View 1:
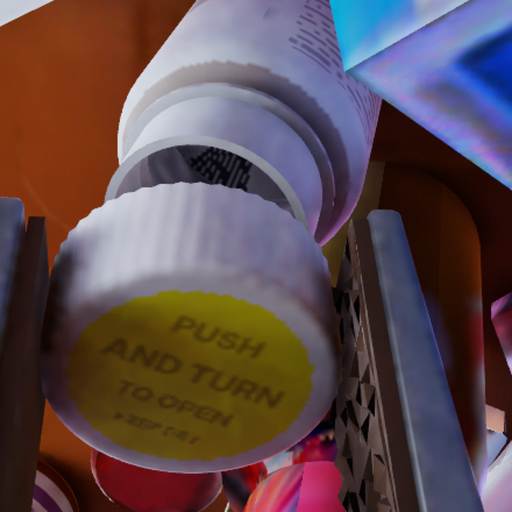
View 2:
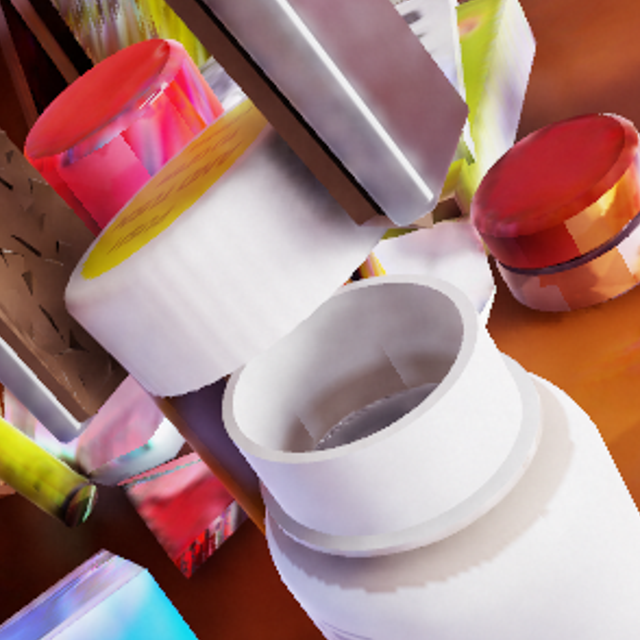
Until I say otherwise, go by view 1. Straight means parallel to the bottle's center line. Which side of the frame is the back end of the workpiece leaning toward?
Right
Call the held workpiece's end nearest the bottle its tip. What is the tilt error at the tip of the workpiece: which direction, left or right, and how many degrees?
Left, 16°
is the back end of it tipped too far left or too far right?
right
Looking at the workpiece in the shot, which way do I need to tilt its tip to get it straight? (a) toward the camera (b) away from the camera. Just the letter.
b
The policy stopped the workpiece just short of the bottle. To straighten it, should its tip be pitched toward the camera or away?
Its tip should be pitched away from the camera.
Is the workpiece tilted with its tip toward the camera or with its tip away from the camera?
It's tilted 3° with its tip toward the camera.
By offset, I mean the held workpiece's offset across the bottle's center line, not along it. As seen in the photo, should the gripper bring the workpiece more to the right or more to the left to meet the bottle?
It should bring it more to the left.
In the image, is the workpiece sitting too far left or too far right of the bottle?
Right
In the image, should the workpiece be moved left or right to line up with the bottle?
Left
